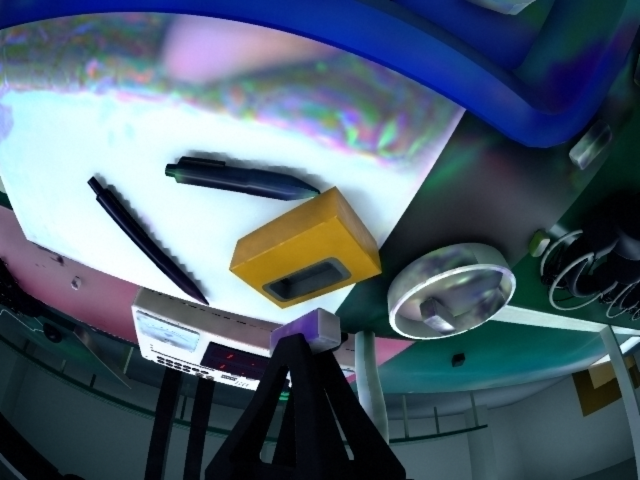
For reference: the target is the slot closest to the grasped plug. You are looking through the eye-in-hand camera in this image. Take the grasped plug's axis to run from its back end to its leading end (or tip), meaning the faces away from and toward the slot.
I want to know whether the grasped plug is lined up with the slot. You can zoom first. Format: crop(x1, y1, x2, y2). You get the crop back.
crop(240, 240, 370, 370)
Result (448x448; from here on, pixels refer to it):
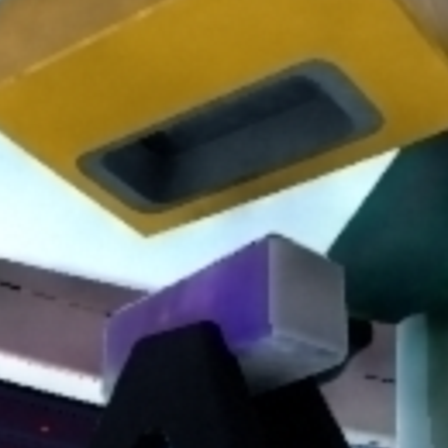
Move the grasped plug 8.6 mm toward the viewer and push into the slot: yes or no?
No. Swing the grasped plug's back end 3° to the left, pivoting on its leading end. Twist it 11° clockwise, as seen from its back end. Then make that move, and guide it straight in.
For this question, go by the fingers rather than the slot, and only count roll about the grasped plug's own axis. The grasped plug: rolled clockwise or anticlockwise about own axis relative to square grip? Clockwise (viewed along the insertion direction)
anticlockwise
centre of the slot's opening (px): [223, 146]
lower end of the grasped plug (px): [217, 286]
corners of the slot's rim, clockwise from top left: [92, 158], [305, 70], [363, 130], [157, 207]
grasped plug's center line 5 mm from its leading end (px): [217, 317]
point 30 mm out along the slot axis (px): [212, 327]
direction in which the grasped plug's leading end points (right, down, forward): [-0.03, -0.72, 0.69]
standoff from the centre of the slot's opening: 19.2 mm
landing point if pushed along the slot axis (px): [224, 178]
